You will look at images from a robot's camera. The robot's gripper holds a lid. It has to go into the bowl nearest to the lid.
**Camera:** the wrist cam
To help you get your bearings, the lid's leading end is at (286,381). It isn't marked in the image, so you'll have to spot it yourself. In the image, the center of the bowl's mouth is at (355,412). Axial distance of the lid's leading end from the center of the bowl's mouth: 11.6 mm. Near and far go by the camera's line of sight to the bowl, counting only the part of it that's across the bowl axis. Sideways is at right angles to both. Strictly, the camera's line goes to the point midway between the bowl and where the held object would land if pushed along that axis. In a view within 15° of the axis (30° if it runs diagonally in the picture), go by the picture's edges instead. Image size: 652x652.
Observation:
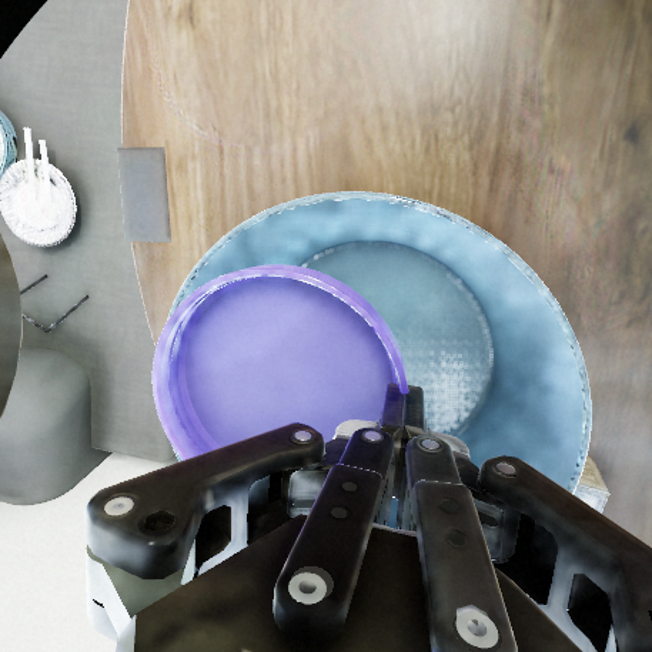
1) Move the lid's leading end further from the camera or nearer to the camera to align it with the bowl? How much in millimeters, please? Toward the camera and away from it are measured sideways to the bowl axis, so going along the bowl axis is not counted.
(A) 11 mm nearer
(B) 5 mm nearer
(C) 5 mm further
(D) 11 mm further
C

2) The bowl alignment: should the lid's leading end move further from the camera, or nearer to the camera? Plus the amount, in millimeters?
further, 5 mm
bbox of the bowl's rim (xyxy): [166, 200, 583, 592]
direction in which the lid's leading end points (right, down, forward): [0.21, -0.21, 0.96]
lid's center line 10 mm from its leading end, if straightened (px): (278,392)
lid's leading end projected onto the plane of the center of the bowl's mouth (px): (294,368)
